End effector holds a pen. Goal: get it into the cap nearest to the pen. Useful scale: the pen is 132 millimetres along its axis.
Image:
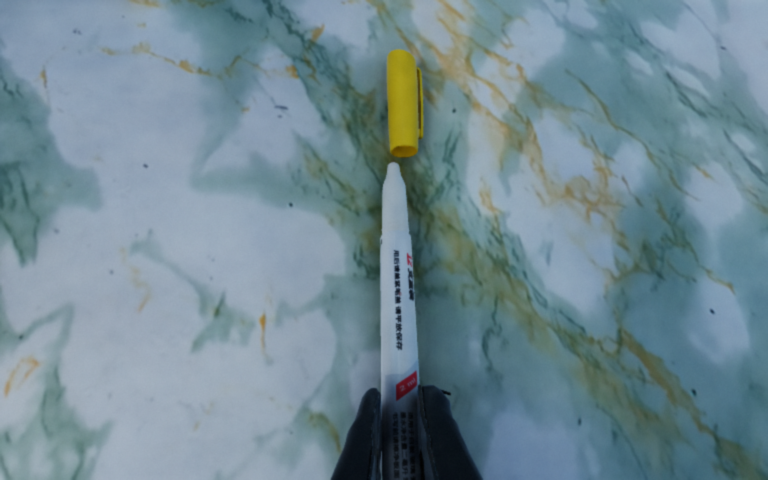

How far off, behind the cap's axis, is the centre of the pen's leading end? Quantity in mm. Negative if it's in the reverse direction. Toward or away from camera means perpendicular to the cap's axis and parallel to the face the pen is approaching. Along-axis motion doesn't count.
-3.8
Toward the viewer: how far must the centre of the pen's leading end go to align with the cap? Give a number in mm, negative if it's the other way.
-3.8
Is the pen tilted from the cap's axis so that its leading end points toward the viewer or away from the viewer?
Away
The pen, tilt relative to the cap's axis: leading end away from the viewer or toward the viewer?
Away
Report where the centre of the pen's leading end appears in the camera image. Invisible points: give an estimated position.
(393, 160)
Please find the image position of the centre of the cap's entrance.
(404, 151)
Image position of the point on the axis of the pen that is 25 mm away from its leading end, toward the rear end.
(395, 217)
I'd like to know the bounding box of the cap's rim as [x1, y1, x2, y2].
[391, 145, 416, 157]
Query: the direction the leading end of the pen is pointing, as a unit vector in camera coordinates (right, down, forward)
[-0.01, -0.87, 0.49]
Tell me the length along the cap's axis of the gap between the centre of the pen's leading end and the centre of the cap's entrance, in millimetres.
5.4
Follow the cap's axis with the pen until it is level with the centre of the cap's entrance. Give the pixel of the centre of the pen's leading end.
(392, 147)
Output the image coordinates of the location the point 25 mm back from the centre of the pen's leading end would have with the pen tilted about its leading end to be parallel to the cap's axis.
(394, 225)
